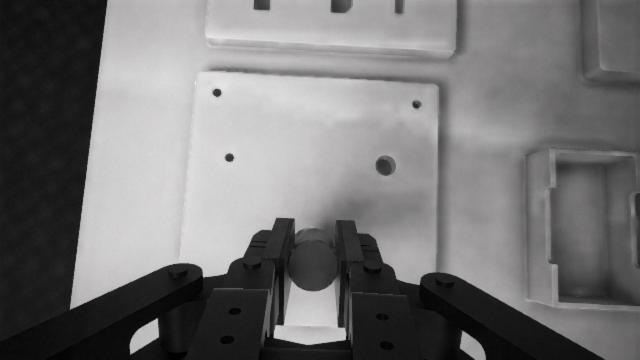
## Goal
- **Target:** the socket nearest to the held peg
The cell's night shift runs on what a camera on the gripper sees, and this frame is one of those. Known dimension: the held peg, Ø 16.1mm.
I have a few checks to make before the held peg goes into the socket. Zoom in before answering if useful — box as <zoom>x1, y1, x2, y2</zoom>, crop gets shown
<zoom>270, 190, 370, 290</zoom>
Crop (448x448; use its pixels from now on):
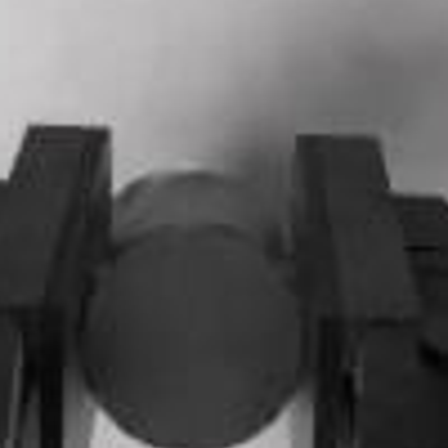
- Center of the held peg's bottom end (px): (199, 256)
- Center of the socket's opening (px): (178, 256)
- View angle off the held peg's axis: 7 deg
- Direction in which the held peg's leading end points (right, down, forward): [0.00, 0.04, 1.00]

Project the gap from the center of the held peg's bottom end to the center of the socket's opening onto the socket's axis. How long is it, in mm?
Unclear from nearly end-on: about 0 to 19 mm. A side view would settle it.
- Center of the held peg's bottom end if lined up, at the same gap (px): (178, 257)
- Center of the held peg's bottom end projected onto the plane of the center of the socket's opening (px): (199, 255)

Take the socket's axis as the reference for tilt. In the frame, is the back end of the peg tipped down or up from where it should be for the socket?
down

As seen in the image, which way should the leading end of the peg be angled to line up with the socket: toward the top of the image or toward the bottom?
bottom

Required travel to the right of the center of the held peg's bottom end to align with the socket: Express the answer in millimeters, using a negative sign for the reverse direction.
-2

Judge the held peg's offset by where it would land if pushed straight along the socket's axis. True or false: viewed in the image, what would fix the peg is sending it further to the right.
False
